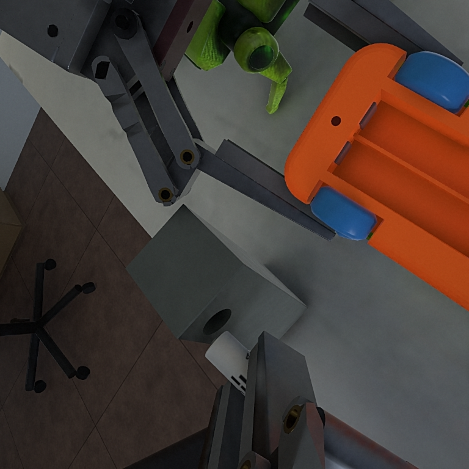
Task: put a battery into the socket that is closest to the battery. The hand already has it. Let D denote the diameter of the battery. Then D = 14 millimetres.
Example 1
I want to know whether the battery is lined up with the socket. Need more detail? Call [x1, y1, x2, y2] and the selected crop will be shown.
[170, 280, 280, 390]
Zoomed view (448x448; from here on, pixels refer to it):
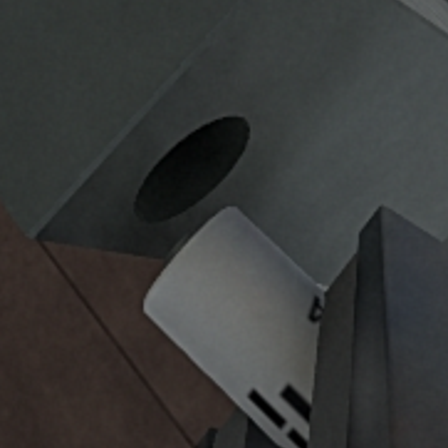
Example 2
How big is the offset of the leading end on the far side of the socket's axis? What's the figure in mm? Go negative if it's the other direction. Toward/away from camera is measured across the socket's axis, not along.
+4.3
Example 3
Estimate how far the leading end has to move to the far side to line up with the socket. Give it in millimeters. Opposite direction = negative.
-4.3
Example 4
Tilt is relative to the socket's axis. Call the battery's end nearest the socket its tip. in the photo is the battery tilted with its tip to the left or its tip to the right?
left
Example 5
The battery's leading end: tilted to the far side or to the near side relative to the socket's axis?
Near side
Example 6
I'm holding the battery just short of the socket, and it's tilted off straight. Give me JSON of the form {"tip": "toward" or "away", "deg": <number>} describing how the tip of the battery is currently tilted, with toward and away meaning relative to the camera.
{"tip": "toward", "deg": 14}
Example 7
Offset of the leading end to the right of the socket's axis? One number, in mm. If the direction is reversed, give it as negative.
-6.1
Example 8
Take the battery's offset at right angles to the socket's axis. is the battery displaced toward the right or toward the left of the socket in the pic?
toward the left
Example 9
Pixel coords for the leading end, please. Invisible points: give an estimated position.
(178, 246)
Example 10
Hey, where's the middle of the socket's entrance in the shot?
(193, 169)
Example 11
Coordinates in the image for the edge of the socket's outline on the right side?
(248, 121)
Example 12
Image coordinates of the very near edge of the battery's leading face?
(173, 238)
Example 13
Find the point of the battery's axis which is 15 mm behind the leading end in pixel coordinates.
(284, 349)
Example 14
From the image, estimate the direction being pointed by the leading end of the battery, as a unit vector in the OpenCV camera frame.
[-0.74, -0.61, 0.28]
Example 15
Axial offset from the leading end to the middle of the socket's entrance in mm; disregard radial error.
3.6 mm
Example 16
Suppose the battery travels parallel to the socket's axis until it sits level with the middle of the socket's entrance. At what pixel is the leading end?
(158, 222)
